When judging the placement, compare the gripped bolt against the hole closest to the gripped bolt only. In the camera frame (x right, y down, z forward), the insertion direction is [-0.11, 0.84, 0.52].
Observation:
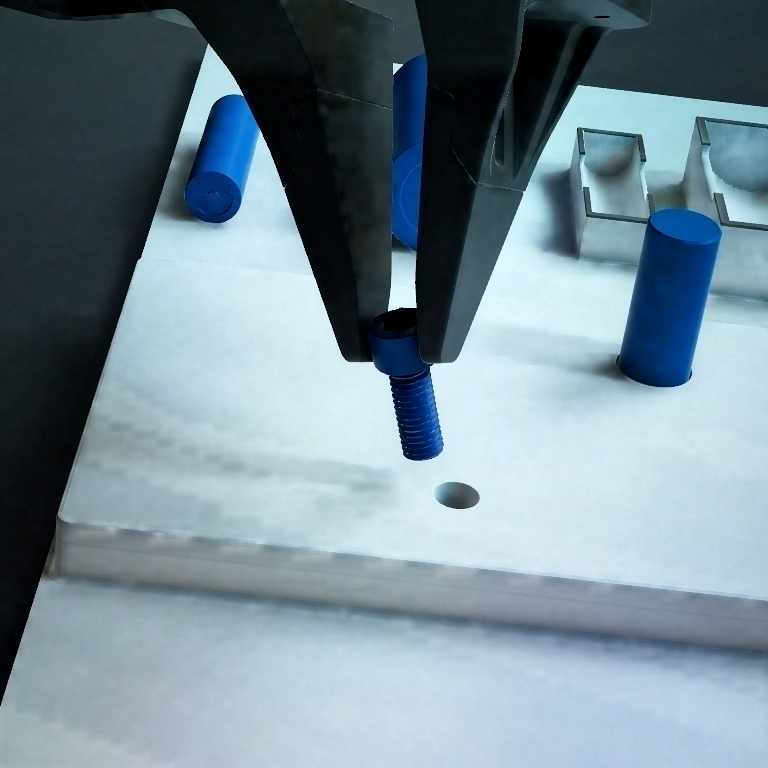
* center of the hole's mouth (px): [456, 494]
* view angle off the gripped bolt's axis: 59.3°
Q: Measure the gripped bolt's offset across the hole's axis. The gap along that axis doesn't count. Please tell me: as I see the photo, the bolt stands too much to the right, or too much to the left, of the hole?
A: Too much to the left
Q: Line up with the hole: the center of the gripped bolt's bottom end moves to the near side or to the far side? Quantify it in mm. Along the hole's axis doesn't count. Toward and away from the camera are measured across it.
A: 1.7 mm to the near side
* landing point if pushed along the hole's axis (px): [419, 484]
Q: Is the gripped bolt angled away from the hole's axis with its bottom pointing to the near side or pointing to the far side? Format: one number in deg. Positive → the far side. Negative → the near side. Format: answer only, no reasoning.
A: -1.2
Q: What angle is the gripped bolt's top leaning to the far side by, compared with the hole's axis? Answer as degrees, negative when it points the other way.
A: 1.2
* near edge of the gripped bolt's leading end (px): [421, 462]
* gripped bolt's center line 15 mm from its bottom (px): [411, 385]
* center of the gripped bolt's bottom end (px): [423, 451]
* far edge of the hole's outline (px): [458, 482]
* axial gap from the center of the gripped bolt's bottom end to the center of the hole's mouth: 7.8 mm
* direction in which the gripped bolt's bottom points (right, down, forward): [0.16, 0.86, 0.48]
